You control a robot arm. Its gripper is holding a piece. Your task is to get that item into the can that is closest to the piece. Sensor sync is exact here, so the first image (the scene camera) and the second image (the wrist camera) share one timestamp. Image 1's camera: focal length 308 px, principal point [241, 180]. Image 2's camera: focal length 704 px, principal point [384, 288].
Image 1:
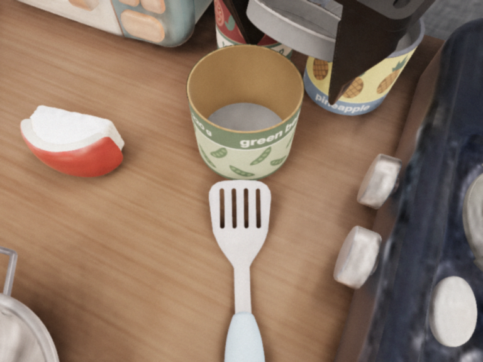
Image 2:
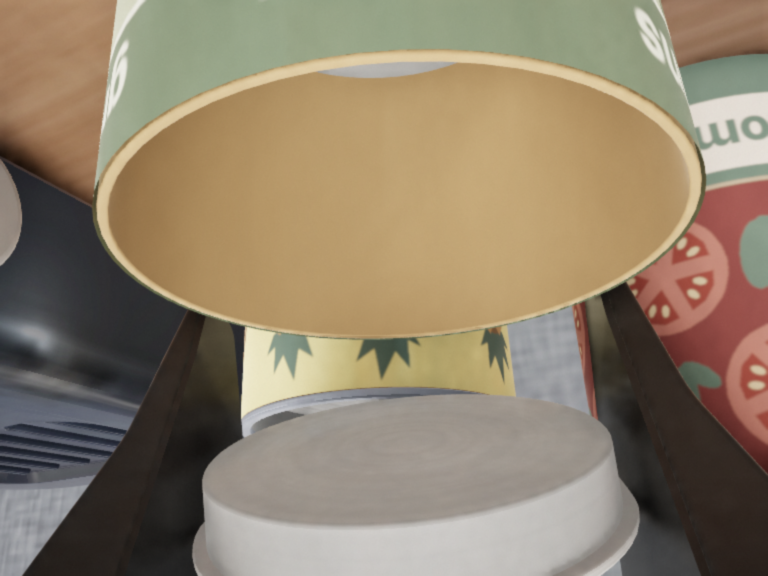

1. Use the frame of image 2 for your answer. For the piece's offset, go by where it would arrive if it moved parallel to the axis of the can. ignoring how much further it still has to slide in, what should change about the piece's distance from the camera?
make it closer

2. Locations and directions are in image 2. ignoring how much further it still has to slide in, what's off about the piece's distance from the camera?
it's too far

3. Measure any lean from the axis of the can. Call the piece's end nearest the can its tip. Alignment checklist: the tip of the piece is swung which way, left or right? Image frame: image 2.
left

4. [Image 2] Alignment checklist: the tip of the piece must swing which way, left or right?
right

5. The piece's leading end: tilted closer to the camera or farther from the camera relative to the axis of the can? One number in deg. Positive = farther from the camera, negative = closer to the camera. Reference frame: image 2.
-27

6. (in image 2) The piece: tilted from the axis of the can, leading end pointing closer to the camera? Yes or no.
Yes

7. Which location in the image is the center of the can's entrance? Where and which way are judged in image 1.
[245, 84]

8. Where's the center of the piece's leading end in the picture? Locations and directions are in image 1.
[298, 33]

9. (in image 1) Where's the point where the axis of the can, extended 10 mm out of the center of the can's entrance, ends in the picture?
[245, 70]

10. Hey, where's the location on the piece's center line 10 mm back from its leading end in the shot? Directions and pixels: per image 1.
[307, 14]

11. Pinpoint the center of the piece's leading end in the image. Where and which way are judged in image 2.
[404, 441]

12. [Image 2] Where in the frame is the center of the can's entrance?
[398, 248]

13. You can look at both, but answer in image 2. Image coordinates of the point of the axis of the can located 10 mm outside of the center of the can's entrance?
[402, 333]

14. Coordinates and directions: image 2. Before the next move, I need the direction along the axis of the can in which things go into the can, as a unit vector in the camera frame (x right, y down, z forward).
[-0.04, -0.92, 0.39]

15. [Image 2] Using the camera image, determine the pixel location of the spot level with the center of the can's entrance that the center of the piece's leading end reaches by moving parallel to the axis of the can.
[399, 345]

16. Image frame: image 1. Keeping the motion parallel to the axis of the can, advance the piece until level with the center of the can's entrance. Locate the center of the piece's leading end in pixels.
[294, 57]
